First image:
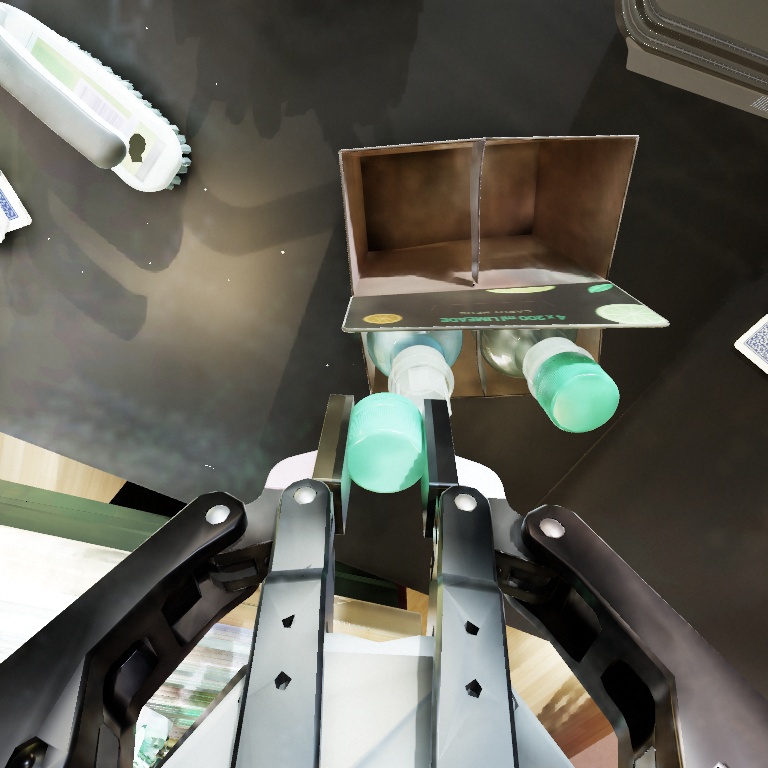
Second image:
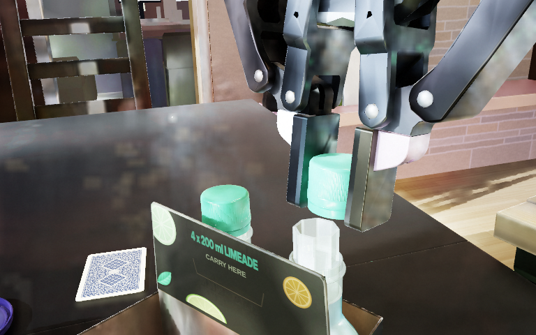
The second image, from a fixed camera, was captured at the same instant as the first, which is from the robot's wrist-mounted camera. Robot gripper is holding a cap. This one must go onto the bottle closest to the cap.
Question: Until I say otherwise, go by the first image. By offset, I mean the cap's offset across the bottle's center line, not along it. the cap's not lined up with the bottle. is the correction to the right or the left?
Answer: to the right
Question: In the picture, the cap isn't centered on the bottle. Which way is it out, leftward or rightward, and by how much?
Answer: Leftward, 13.7 mm
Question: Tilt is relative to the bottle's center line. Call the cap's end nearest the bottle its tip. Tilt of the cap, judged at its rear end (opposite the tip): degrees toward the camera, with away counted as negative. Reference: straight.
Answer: -4°
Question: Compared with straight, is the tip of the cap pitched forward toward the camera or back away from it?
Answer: The tip is pitched forward toward the camera.
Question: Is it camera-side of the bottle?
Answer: Yes.
